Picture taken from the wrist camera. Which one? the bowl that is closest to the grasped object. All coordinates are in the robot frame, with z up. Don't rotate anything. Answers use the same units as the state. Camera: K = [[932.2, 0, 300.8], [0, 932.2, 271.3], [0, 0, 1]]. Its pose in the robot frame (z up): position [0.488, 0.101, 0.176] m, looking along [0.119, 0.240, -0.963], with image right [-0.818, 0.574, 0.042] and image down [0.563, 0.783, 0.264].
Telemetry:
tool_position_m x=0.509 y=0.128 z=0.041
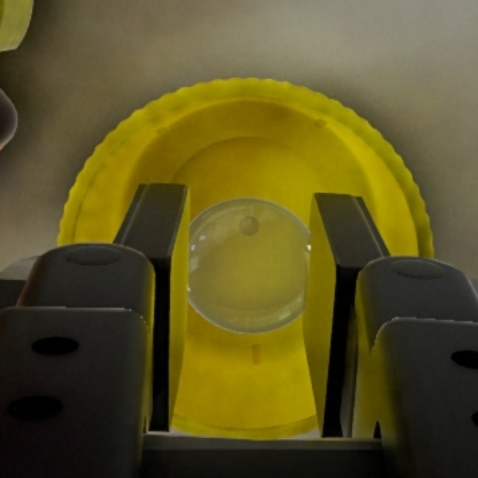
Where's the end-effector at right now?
x=0.509 y=0.128 z=0.041
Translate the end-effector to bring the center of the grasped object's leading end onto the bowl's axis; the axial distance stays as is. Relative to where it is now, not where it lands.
x=0.002 y=0.002 z=0.000
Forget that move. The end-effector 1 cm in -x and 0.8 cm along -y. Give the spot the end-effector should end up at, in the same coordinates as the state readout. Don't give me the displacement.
x=0.499 y=0.120 z=0.041
